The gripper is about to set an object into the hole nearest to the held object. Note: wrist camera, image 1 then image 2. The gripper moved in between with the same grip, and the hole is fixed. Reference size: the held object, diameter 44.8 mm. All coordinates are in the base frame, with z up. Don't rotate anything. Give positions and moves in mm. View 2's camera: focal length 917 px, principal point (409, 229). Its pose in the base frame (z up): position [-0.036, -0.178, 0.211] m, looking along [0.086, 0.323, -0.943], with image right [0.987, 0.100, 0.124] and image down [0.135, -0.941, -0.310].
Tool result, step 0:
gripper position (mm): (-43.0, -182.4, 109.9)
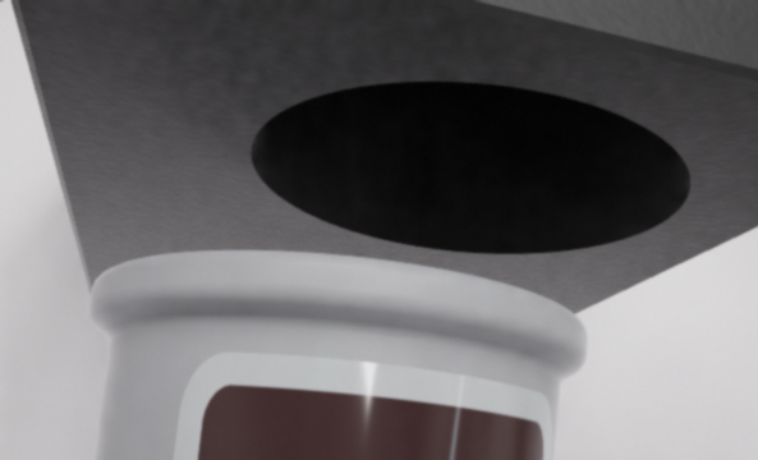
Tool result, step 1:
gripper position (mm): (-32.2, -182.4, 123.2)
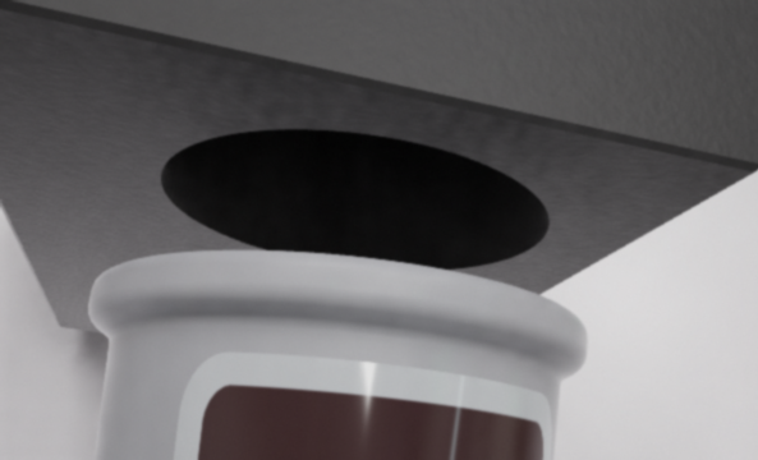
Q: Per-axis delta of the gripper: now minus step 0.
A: (10.8, 0.0, 13.3)
